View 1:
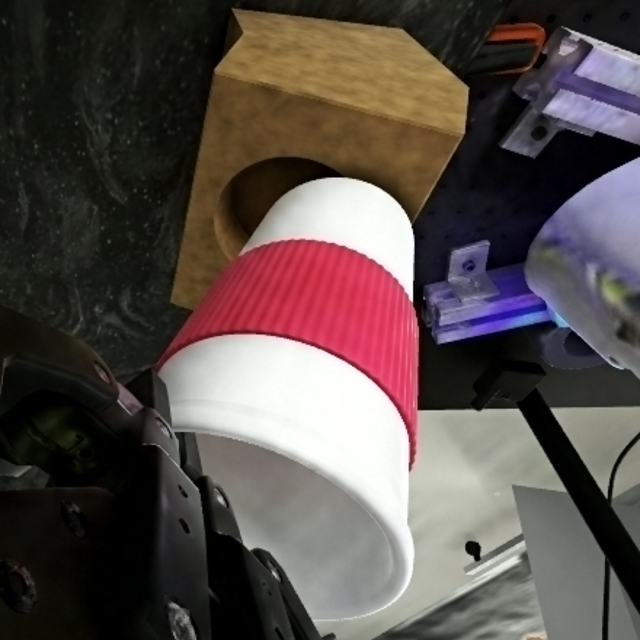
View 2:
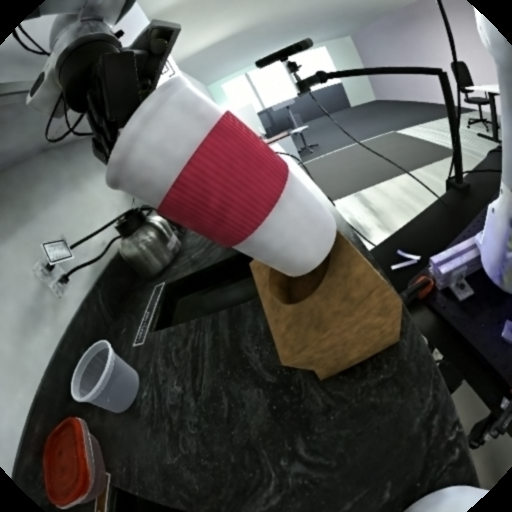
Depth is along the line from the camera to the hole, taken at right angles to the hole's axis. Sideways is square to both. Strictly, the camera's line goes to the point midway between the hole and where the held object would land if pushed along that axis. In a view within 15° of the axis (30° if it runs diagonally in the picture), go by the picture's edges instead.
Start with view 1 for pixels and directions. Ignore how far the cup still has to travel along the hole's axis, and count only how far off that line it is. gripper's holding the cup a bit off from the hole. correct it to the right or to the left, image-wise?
to the left
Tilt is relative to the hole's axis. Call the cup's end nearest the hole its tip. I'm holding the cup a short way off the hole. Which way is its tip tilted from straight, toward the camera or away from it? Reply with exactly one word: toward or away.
away
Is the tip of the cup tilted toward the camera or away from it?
away
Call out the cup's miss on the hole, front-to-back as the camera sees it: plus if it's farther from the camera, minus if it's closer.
-3.7 mm
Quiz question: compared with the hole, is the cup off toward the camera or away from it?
Toward it
